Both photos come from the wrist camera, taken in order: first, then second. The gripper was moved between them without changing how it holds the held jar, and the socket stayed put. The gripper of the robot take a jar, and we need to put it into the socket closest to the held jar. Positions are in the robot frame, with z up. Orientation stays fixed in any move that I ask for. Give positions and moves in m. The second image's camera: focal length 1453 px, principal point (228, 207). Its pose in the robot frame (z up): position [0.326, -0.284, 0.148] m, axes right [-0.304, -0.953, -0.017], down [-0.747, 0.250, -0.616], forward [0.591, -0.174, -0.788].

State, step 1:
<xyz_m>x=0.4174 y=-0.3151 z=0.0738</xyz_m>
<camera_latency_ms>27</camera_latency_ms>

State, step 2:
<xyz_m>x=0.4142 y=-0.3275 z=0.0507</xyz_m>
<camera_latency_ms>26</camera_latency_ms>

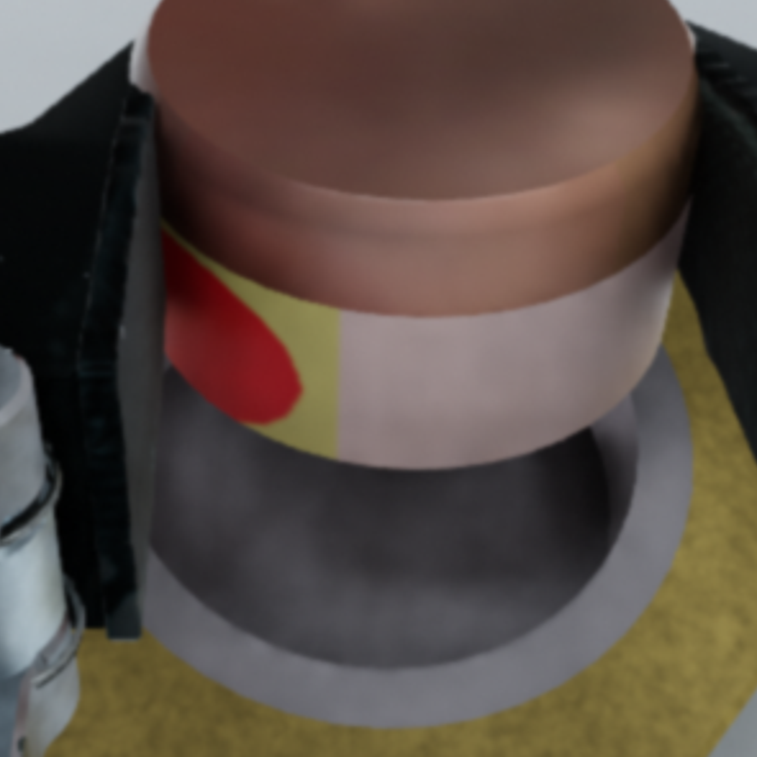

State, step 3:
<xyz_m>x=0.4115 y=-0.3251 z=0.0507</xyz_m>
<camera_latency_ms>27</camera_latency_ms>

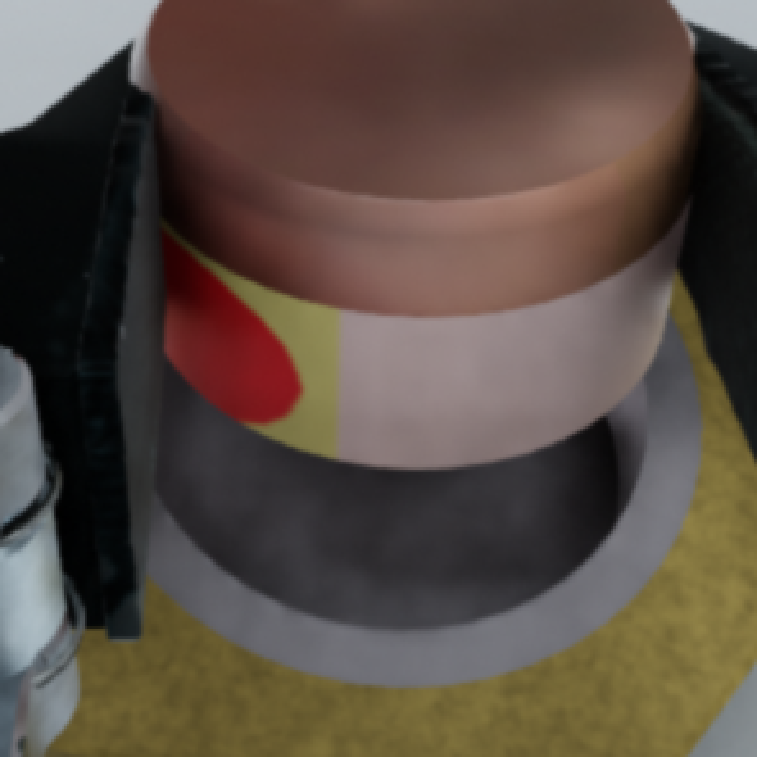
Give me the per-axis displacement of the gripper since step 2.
x=-0.0027 y=0.0024 z=0.0000

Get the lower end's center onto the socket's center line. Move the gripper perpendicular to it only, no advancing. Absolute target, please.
x=0.4066 y=-0.3223 z=0.0507

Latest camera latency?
27 ms

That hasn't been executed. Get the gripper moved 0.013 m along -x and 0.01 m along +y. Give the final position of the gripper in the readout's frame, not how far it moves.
x=0.3985 y=-0.3151 z=0.0507
